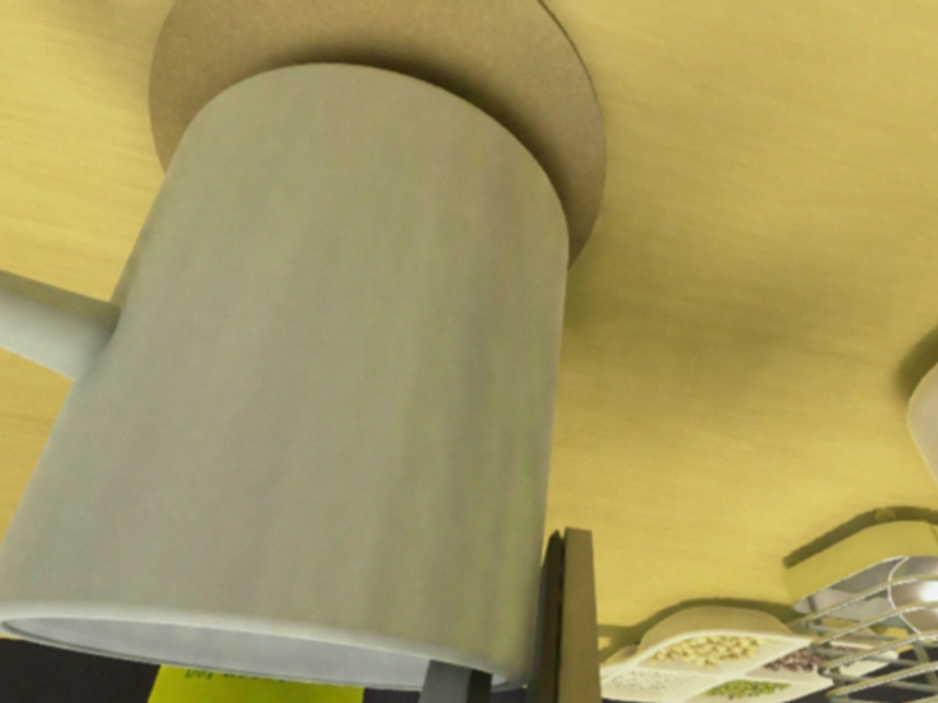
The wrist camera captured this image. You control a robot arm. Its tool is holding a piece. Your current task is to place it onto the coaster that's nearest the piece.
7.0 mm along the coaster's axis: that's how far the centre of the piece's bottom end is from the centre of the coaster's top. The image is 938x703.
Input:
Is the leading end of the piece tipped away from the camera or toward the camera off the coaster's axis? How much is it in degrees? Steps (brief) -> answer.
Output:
If it were straight, the piece would be seen about 39° from end-on
It's seen about 47° from end-on
Its rear end leans 47 - 39 = 8° away from the camera, so its leading end points toward the camera
Final answer: toward, 8°

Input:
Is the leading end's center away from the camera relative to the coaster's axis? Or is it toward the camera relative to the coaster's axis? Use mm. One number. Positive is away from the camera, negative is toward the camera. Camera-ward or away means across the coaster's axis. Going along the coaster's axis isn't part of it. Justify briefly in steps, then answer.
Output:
Leading end at (378, 245), coaster at (384, 189)
Gap along the axis ≈ 7.0 mm
Pushed straight on, it lands at (383, 227)
Its miss has a component of 37.0 px away from the camera
Scale that way ≈ 3.52 px/mm
Offset = 37.0 / 3.52 = 10.5 mm
Final answer: 10.5
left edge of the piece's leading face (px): (179, 187)
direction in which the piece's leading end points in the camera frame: [0.08, -0.84, 0.54]
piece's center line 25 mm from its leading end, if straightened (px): (361, 319)
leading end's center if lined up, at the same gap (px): (380, 206)
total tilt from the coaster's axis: 8°
